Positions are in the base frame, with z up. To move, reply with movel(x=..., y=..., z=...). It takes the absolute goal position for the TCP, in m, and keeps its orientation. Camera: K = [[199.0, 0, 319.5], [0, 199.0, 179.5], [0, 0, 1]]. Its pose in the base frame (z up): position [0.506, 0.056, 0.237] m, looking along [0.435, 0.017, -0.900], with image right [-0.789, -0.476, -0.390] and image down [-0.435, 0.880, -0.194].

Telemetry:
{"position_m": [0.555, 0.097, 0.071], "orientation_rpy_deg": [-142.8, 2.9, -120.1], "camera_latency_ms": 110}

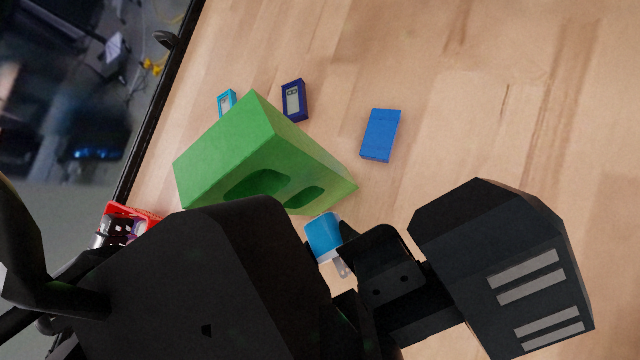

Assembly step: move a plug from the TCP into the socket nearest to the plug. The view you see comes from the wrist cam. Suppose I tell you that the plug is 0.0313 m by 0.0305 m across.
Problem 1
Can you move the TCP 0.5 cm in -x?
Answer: movel(x=0.550, y=0.097, z=0.071)
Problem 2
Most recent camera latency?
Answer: 110 ms
